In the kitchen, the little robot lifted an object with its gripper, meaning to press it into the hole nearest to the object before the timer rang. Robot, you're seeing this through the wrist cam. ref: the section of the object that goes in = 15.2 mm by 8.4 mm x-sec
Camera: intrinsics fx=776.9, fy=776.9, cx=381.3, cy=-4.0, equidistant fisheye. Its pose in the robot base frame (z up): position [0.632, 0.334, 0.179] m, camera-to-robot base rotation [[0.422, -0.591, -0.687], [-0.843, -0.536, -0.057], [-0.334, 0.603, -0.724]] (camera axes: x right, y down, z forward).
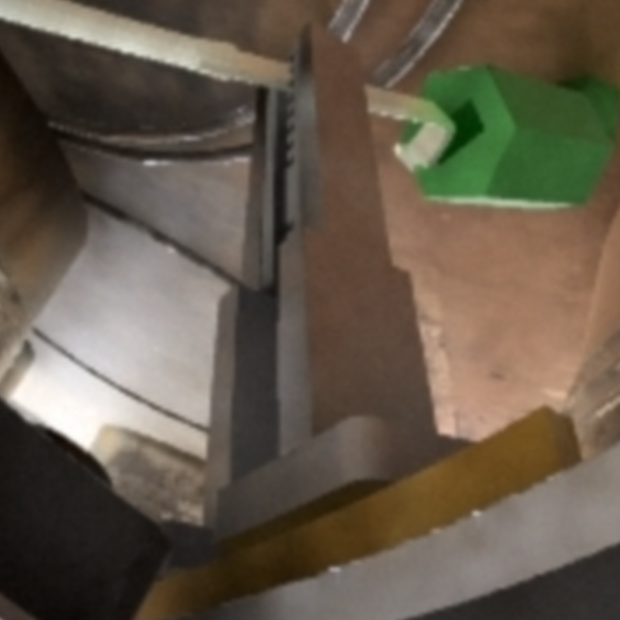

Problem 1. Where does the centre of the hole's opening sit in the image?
(454, 132)

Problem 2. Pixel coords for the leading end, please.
(436, 139)

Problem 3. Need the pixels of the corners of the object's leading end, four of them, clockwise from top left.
(439, 108), (459, 129), (432, 169), (413, 148)

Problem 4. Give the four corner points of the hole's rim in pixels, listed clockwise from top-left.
(425, 135), (470, 97), (485, 129), (438, 166)

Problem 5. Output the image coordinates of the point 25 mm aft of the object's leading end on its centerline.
(360, 123)

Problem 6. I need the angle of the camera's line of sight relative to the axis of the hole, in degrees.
40

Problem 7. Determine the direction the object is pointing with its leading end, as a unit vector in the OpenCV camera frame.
[0.70, 0.26, 0.66]

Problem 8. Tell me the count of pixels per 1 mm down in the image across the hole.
4.2

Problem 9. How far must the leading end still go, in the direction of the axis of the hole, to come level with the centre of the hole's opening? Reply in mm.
2.3 mm

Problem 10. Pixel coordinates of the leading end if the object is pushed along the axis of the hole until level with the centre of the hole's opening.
(442, 140)

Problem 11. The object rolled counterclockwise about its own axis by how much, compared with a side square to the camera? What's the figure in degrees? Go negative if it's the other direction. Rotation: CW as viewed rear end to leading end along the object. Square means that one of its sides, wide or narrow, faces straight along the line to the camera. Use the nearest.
-28

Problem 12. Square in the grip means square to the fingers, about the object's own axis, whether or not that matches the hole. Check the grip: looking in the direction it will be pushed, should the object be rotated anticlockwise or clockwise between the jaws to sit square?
It should be rotated clockwise between the jaws.

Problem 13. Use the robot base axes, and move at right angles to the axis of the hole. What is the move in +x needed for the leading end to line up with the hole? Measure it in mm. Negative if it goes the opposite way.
3.9

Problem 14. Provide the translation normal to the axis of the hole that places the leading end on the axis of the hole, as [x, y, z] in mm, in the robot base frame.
[3.9, -1.0, -0.8]

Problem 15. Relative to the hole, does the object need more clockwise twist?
Yes.

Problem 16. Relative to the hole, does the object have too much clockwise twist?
No.

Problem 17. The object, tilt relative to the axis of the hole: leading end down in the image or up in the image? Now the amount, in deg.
1 degree down

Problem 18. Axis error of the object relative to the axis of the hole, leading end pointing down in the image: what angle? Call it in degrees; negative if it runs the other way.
1

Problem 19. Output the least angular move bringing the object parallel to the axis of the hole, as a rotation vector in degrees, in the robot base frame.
[1, 0, 0]

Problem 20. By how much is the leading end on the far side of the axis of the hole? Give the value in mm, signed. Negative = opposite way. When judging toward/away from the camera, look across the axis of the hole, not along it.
3.3

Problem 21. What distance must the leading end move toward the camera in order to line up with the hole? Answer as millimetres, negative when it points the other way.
3.3
